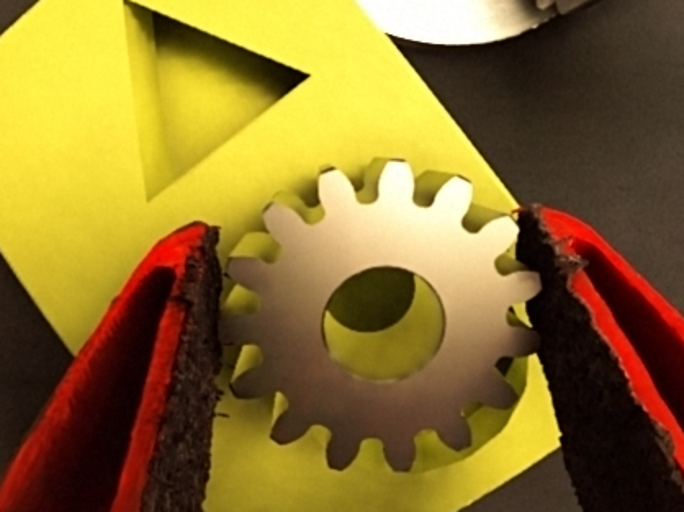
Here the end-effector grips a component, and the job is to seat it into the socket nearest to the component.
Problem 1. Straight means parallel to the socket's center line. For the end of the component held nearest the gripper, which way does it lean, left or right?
right
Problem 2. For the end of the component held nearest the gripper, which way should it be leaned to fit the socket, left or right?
left
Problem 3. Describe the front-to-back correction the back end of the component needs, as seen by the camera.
Leaning away from the camera
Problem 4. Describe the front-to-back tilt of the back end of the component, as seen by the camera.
Leaning toward the camera
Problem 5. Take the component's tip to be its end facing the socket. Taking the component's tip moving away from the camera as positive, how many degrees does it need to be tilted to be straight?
-5°
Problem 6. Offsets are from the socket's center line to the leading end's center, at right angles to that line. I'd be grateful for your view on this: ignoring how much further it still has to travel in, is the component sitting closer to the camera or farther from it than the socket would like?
closer
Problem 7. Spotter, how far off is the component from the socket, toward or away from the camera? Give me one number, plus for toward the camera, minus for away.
+17 mm
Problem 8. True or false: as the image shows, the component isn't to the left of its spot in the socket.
False
